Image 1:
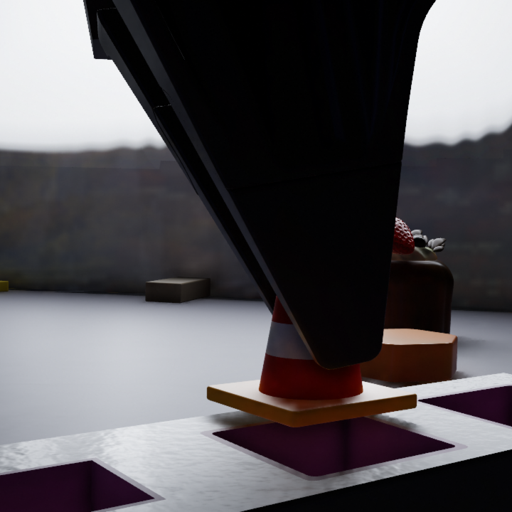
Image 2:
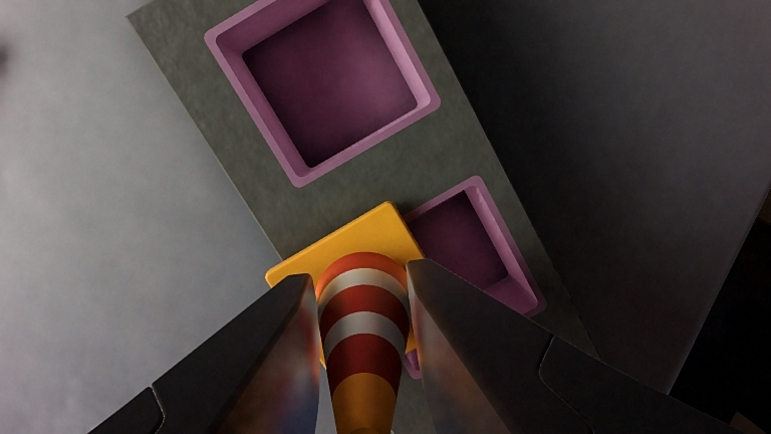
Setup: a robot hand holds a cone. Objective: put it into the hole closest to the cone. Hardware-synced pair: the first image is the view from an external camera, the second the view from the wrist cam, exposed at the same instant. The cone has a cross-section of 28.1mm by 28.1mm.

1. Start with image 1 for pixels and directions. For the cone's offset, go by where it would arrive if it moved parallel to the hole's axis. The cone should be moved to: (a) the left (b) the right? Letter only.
b
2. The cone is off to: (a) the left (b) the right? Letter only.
a
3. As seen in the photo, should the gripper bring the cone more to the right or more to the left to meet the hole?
It should bring it more to the right.
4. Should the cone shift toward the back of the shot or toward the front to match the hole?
Toward the front
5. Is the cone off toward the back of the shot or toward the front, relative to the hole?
Toward the back
